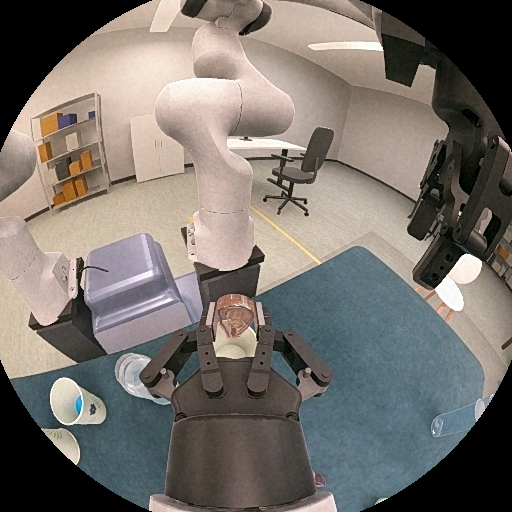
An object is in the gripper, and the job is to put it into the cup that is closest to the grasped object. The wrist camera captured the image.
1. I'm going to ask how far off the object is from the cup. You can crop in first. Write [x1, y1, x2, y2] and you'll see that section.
[190, 290, 300, 400]
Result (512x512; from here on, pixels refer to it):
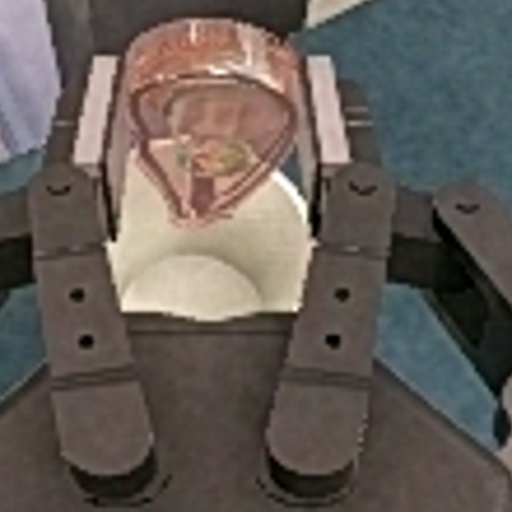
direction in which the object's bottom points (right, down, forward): [-0.16, 0.73, 0.66]
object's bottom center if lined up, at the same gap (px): [188, 229]
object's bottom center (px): [189, 212]
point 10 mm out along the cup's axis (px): [188, 235]
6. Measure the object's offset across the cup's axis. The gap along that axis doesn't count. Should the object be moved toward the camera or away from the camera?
toward the camera
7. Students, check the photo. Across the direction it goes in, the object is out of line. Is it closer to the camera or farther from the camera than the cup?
Farther
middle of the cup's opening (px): [189, 248]
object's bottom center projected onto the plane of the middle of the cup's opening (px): [190, 232]
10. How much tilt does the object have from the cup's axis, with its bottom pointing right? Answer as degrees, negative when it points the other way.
-3.3
